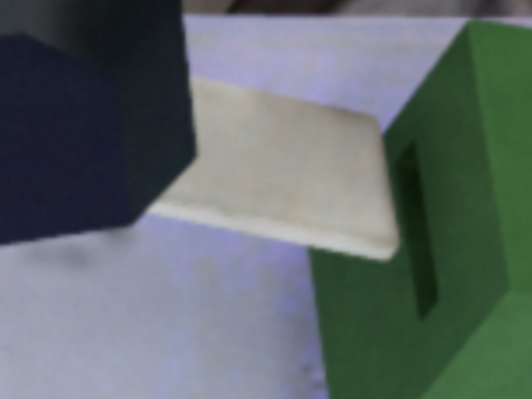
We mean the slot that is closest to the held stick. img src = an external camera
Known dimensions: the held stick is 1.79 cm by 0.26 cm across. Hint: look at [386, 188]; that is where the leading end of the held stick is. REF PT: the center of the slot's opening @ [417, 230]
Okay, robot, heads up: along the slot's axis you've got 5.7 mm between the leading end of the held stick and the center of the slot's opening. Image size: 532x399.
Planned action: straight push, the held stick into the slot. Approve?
Not yet. Tilt the held stick's rear end 3 degrees down in the image, pivoting on its leading end. Turn it 5 degrees clockwise, as seen from its rear end. Move the held stick 3.8 mm down in the image and 3.6 mm away from the camera. Then slide it straight in.

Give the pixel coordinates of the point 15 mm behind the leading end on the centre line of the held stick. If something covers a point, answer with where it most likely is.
[254, 161]

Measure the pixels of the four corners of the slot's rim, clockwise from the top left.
[414, 137], [439, 300], [419, 325], [395, 162]

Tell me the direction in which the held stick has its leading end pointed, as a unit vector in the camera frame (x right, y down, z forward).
[0.89, 0.18, 0.42]

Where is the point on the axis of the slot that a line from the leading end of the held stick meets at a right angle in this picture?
[366, 223]

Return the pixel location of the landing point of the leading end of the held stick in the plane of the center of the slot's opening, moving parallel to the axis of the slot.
[436, 196]
